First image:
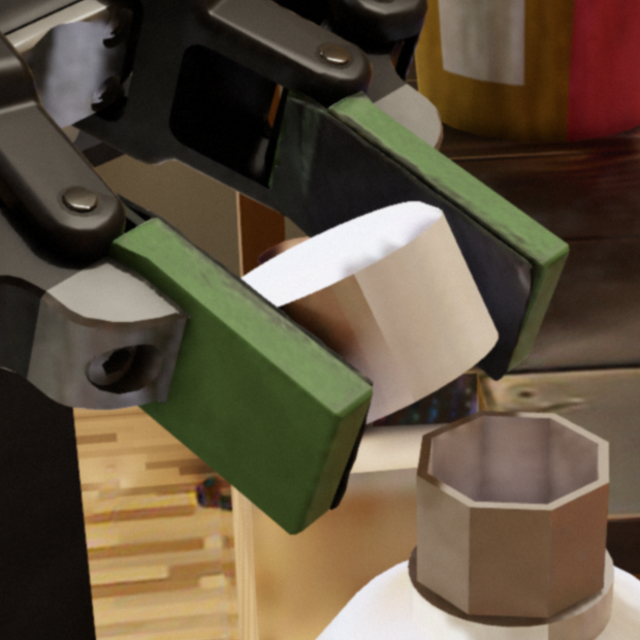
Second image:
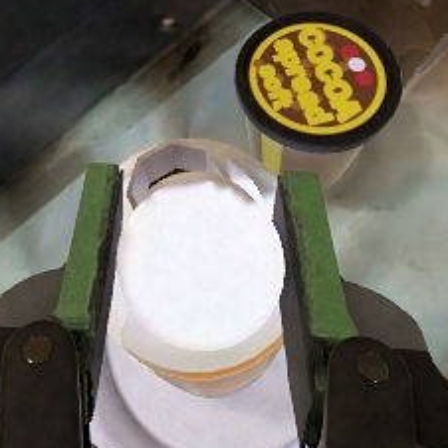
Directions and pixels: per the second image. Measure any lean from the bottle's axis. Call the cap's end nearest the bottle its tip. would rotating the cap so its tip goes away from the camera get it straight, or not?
no
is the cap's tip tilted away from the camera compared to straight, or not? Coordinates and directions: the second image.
yes
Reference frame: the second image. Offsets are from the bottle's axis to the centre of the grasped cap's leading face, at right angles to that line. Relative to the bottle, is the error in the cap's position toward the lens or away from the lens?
Toward the lens
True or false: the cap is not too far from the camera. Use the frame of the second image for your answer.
True
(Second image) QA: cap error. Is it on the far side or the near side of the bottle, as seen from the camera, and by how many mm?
Near side, 17.9 mm
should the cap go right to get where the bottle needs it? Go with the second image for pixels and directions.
no
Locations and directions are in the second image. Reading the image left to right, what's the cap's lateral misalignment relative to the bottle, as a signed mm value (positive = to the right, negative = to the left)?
+1.7 mm
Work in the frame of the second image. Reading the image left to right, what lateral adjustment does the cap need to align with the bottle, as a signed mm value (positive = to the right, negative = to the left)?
-1.7 mm
